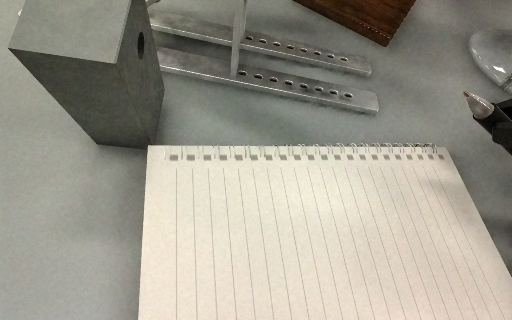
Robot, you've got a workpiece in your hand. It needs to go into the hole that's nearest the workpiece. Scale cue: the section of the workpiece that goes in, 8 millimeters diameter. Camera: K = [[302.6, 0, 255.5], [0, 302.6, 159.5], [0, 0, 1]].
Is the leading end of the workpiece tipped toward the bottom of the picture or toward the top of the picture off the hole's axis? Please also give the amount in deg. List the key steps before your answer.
Leading end at (463, 91)
20 mm back along its center line: (488, 115)
If it were straight, that would be at (498, 97)
The difference has a component of 19.9 px toward the bottom of the picture
At about 2.1 px/mm, that's 19.9 / 2.1 = 9.5 mm
Its rear end leans asin(9.5 / 20) = 28° that way, so its leading end points toward the top of the picture
=> Up, 28°
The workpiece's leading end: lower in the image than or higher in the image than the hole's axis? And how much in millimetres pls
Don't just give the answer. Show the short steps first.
Leading end at (463, 91), hole at (141, 45)
Gap along the axis ≈ 154.0 mm
Pushed straight in, it lands at (141, 40)
Its miss has a component of 5.8 px toward the top of the picture
Scale that way ≈ 2.5 px/mm
Offset = 5.8 / 2.5 = 2.3 mm
=> Higher, 2.3 mm
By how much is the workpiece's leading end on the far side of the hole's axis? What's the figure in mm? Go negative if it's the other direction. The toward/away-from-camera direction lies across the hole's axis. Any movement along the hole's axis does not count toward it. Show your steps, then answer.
Leading end at (463, 91), hole at (141, 45)
Gap along the axis ≈ 154.0 mm
Pushed straight in, it lands at (141, 40)
Its miss has a component of 0.6 px further from the camera
Scale that way ≈ 0.61 px/mm
Offset = 0.6 / 0.61 = 1.0 mm
=> 1.0
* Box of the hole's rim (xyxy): [137, 31, 144, 60]
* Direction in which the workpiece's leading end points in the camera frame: [-0.80, -0.55, -0.26]
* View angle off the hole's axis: 76°
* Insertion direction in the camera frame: [-0.98, -0.11, -0.14]
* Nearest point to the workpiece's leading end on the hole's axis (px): (463, 96)
